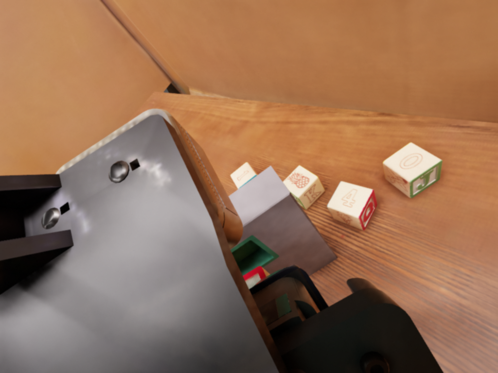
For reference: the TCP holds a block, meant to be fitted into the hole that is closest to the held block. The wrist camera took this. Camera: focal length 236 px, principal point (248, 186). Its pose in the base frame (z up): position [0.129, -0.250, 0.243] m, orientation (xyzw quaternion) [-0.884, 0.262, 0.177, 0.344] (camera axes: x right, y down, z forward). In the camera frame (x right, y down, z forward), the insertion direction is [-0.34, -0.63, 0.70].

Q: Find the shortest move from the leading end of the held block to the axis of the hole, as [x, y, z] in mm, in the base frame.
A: [0.8, 0.0, 2.6]

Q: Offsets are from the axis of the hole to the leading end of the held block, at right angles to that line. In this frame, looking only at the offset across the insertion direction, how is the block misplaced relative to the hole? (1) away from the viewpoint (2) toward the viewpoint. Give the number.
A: 1

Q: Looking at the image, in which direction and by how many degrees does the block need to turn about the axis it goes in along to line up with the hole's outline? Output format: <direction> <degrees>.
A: counterclockwise 4

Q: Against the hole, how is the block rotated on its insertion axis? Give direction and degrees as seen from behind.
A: Clockwise 4°

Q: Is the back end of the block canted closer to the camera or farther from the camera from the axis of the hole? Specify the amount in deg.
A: 3° closer

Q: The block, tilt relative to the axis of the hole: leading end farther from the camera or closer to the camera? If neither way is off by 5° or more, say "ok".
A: ok

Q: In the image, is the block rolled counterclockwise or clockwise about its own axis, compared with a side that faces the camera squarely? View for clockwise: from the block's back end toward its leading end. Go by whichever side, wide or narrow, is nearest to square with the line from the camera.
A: counterclockwise

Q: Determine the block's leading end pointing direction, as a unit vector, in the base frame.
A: [-0.01, 1.00, -0.05]

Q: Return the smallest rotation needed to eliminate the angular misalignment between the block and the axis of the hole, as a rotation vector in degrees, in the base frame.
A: [3, 0, -1]

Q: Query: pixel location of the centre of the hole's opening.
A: (242, 263)

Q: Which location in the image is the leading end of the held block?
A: (251, 284)

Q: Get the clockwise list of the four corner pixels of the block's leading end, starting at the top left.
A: (220, 289), (260, 264), (278, 280), (243, 302)

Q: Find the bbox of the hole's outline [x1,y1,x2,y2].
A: [207, 239, 274, 282]

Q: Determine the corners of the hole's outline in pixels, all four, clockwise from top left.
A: (207, 269), (250, 239), (274, 257), (236, 282)

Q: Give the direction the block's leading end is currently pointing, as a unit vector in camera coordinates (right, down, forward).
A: [-0.32, -0.59, 0.74]

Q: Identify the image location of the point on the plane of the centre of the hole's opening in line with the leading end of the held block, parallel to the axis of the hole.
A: (243, 264)
